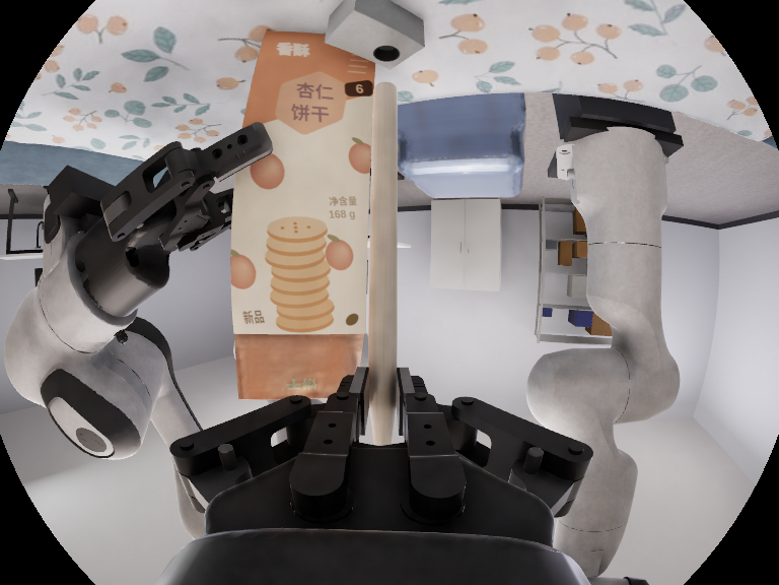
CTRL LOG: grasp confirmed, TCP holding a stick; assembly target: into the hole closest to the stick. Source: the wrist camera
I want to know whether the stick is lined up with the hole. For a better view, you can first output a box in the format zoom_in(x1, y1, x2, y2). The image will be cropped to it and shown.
zoom_in(330, 10, 500, 180)
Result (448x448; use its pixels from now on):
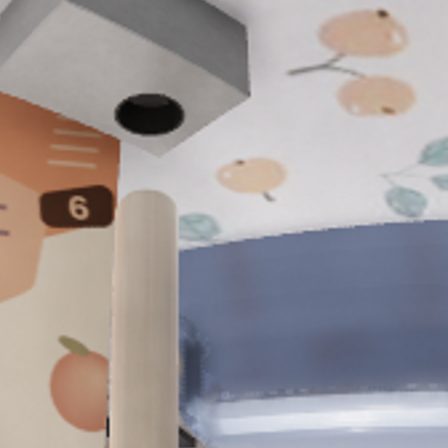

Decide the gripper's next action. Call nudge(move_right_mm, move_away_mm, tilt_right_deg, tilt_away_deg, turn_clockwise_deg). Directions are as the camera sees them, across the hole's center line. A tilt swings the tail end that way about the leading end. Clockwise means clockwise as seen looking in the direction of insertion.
nudge(-0.2, 3.8, -1, 6, 0)
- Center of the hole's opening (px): (149, 115)
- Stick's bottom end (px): (147, 200)
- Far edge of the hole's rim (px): (148, 134)
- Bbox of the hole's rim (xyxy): [117, 95, 181, 134]
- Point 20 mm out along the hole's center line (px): (147, 166)
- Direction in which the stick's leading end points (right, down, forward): [0.01, -1.00, 0.02]
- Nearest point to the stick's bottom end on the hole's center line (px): (146, 208)
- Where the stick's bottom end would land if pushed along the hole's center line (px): (150, 106)
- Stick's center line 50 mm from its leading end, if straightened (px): (141, 372)
